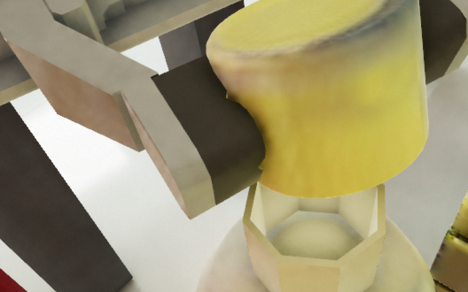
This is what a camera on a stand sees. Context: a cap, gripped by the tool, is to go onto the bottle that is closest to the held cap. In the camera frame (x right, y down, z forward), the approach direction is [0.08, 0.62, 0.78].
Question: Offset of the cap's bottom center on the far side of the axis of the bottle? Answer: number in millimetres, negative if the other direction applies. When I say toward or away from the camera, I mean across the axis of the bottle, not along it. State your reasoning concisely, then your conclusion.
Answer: Bottom at [333, 141], bottle at [314, 202]
Gap along the axis ≈ 8.1 mm
Pushed straight on, it lands at [332, 168]
Its miss has a component of 34.3 px further from the camera
Scale that way ≈ 4.04 px/mm
Offset = 34.3 / 4.04 = 8.5 mm
Answer: 8.5

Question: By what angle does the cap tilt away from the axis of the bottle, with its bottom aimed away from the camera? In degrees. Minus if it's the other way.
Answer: -13

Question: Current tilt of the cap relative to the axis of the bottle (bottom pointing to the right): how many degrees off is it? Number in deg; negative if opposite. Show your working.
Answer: Bottom at [333, 141]
20 mm back along its center line: [312, 41]
If it were straight, that would be at [338, 53]
The difference has a component of 27.4 px to the left
At about 6.39 px/mm, that's 27.4 / 6.39 = 4.3 mm
Its upper end leans asin(4.3 / 20) = 12° that way, so its bottom points to the right
Answer: 12

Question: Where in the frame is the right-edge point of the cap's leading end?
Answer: [428, 127]

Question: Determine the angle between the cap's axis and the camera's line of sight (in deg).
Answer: 56°

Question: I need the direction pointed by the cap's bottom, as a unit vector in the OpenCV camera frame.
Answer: [0.26, 0.77, 0.58]

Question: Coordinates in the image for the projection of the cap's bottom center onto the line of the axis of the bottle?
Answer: [314, 176]
